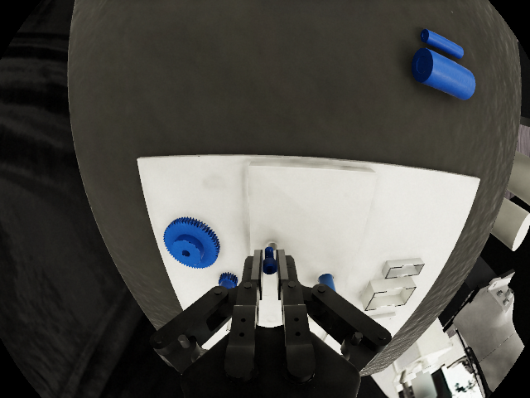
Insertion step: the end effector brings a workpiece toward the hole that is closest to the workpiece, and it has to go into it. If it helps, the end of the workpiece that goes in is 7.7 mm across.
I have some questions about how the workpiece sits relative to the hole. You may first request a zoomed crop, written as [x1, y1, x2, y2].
[220, 200, 320, 300]
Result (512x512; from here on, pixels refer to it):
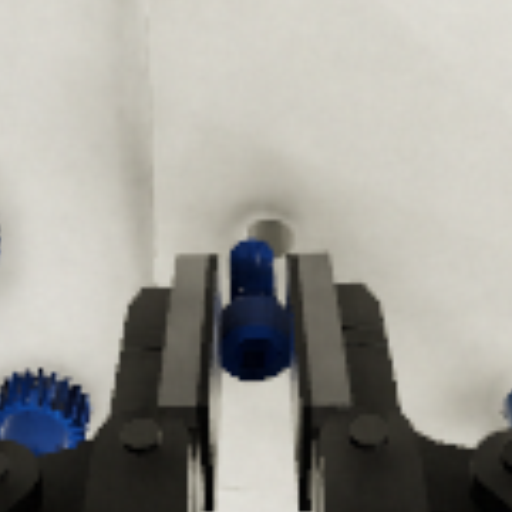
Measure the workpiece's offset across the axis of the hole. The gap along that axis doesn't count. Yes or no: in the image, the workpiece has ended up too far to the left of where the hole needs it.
Yes
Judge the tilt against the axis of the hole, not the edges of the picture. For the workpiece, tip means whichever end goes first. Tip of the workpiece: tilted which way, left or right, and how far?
4° to the left
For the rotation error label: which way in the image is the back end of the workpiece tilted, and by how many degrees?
Right, 4°
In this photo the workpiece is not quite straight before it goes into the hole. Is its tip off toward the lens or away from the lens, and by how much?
Away from the lens, 4°
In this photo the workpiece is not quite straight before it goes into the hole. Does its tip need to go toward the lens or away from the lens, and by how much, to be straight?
Toward the lens, 4°
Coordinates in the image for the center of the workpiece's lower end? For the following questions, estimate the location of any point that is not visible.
[251, 256]
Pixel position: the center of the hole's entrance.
[268, 240]
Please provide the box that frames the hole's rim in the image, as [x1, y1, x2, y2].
[243, 220, 294, 260]
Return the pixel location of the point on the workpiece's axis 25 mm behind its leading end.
[255, 348]
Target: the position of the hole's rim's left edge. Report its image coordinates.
[243, 238]
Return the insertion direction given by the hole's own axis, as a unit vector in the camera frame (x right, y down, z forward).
[0.07, -0.43, 0.90]
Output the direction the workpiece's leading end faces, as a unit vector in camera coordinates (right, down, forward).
[-0.01, -0.37, 0.93]
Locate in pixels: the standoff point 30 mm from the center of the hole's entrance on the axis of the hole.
[261, 358]
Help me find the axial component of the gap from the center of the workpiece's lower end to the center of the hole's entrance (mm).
4.3 mm
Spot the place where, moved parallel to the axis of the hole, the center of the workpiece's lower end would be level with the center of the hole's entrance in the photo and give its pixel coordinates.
[252, 240]
